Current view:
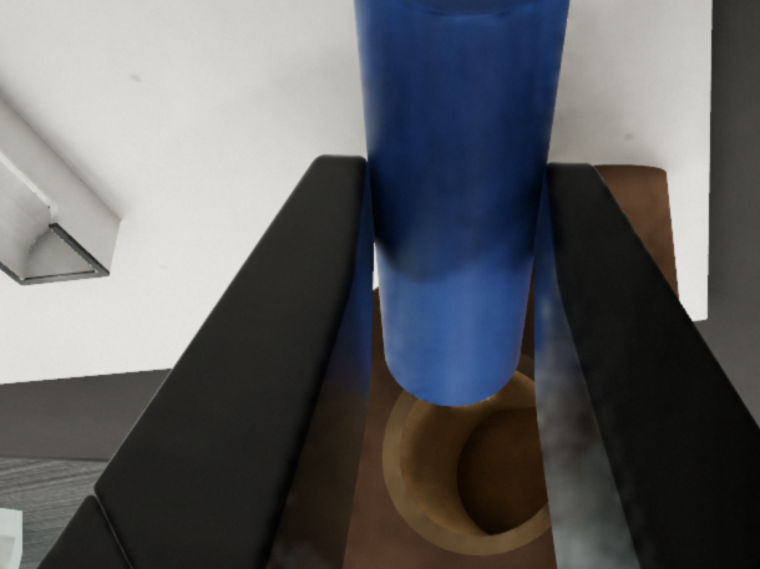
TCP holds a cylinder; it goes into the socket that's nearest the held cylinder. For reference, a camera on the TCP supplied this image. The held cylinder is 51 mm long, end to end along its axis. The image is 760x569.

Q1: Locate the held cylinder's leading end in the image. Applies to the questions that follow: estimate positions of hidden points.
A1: (452, 352)

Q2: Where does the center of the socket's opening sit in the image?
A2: (480, 448)

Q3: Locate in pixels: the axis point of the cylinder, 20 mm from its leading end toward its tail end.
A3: (456, 237)

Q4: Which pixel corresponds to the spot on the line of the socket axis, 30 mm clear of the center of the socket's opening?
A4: (407, 404)

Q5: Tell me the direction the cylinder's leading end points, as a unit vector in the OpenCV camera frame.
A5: [-0.08, 0.52, 0.85]

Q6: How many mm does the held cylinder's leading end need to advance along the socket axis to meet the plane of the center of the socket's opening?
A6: Can't tell exactly from nearly end-on: about 10 to 23 mm. A look from the side would settle it.

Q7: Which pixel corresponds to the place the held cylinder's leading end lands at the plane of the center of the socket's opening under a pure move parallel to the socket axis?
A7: (478, 375)

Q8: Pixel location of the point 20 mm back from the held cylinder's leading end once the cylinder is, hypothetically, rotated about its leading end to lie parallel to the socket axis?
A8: (397, 301)

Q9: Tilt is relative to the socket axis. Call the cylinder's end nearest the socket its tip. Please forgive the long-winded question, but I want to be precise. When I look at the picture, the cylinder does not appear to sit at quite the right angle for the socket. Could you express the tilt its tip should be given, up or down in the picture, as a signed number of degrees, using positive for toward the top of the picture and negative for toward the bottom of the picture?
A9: +19°

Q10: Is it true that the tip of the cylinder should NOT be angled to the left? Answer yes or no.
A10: yes

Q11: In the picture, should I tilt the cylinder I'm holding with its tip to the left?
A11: No

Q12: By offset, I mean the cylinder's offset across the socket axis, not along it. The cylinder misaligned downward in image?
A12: No

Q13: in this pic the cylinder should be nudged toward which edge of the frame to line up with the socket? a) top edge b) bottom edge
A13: b
